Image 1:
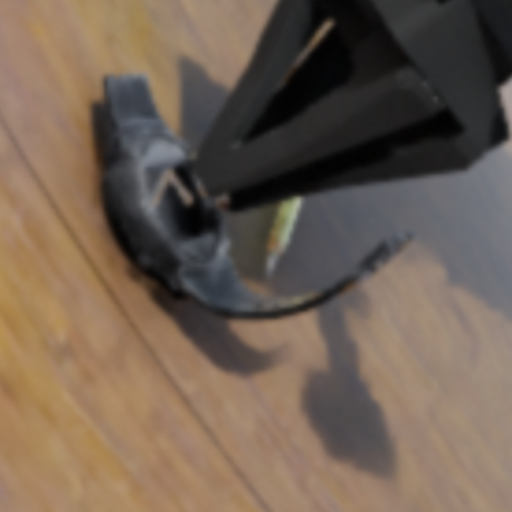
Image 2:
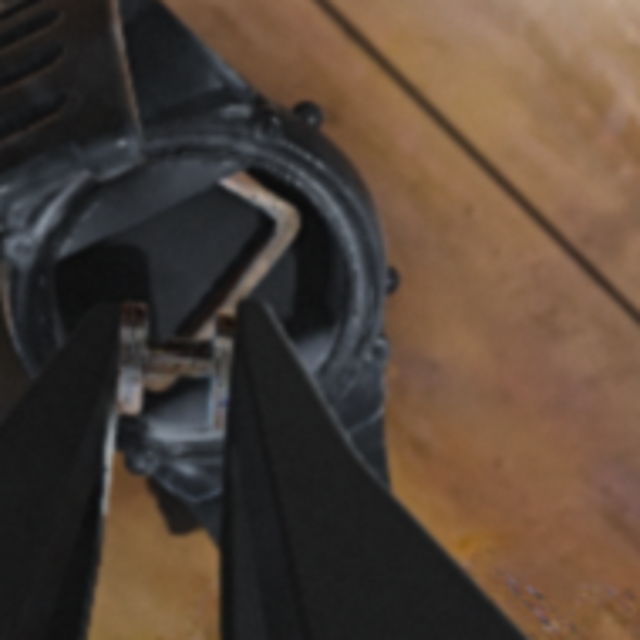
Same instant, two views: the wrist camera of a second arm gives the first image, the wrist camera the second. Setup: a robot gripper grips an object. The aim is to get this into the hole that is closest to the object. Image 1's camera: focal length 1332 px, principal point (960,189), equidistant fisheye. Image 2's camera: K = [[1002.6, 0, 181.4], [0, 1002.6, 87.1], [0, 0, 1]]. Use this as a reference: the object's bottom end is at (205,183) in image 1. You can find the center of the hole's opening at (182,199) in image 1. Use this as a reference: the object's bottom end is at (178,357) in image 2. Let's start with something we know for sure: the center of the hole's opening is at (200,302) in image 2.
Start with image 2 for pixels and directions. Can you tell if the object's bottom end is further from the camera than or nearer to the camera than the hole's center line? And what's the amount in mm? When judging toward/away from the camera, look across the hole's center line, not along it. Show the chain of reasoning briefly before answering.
Image 2: leading end at (178,357), hole at (200,302)
Image 1: leading end at (205,183), hole at (182,199)
Let g be the gap along the axis, d the offset away from image 2's camera, and s the offset to the right in image 2
s ≈ -3.4 mm
In image 2 it looks 5.5 mm out along the axis: 0.45 g + 0.89 d + 0.03 s = 5.5
In image 1 it looks 8.6 mm out along the axis: 0.88 g + 0.2 d - 0.42 s = 8.6
Solving: g = 7.6 mm, d = 2.5 mm
So: further, 2.5 mm

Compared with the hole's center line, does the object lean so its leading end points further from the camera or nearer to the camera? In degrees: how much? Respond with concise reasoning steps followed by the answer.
Leading end at (178,357)
10 mm back along its center line: (174,412)
If it were straight, that would be at (184,405)
The difference has a component of 5.3 px further from the camera
At about 8.57 px/mm, that's 5.3 / 8.57 = 0.6 mm
Its back end leans asin(0.6 / 10) = 3° that way, so its leading end points nearer to the camera
So: nearer, 3 degrees

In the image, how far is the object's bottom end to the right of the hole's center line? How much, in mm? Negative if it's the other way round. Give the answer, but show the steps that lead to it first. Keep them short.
Leading end at (178,357), hole at (200,302)
Gap along the axis ≈ 7.5 mm
Pushed straight in, it lands at (175,325)
Its miss has a component of 28.7 px to the left
Scale that way ≈ 8.33 px/mm
Offset = 28.7 / 8.33 = 3.4 mm
So: -3.4

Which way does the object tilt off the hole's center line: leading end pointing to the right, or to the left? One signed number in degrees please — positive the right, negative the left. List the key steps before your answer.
Leading end at (178,357)
10 mm back along its center line: (174,412)
If it were straight, that would be at (184,405)
The difference has a component of 11.2 px to the left
At about 9.66 px/mm, that's 11.2 / 9.66 = 1.2 mm
Its back end leans asin(1.2 / 10) = 7° that way, so its leading end points to the right
So: +7

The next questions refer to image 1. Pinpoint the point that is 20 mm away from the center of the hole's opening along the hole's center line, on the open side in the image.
(234,171)

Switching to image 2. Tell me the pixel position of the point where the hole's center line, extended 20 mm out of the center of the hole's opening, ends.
(216,392)

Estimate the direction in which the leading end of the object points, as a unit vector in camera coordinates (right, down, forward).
[0.05, -0.32, 0.95]

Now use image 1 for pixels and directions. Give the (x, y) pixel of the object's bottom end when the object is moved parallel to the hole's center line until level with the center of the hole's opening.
(186,193)

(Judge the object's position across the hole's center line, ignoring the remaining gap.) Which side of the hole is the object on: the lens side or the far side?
the far side

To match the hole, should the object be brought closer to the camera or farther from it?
Closer
